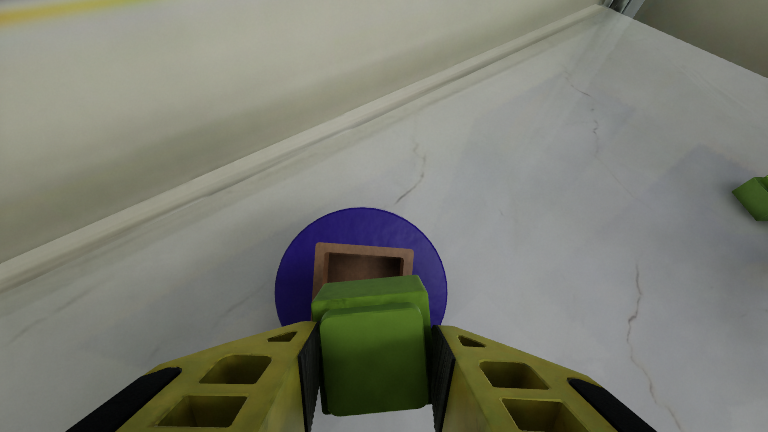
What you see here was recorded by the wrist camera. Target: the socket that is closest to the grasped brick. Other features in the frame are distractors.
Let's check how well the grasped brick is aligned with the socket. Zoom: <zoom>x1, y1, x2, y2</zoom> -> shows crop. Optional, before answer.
<zoom>260, 190, 490, 420</zoom>
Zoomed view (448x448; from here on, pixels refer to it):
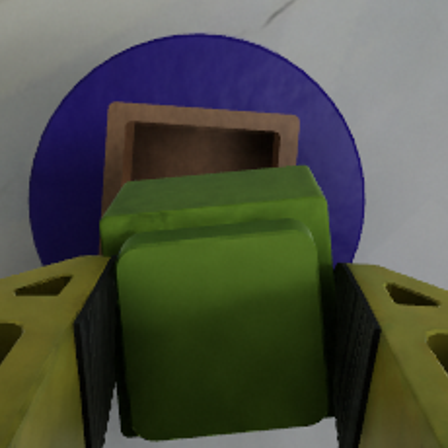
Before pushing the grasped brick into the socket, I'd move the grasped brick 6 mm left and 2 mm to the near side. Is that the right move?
Not yet. Turn the grasped brick 9.7° clockwise, as seen from its rear end. Then make that move, and push it straight in.
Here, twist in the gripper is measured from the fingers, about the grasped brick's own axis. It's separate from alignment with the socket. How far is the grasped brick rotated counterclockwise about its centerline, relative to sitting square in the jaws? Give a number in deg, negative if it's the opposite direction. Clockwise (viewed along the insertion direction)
8.2
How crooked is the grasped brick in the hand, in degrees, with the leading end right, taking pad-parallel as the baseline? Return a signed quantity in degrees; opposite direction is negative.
0.2
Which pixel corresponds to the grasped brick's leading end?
[224, 264]
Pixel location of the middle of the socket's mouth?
[197, 202]
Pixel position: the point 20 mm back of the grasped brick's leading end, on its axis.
[223, 322]
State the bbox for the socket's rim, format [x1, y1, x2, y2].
[115, 120, 280, 282]
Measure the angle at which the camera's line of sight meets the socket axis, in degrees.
17.2°
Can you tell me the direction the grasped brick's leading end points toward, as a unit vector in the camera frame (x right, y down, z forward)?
[-0.02, -0.05, 1.00]
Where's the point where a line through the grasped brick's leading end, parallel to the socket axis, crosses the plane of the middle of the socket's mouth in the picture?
[225, 211]
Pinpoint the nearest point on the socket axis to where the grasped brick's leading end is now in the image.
[190, 253]
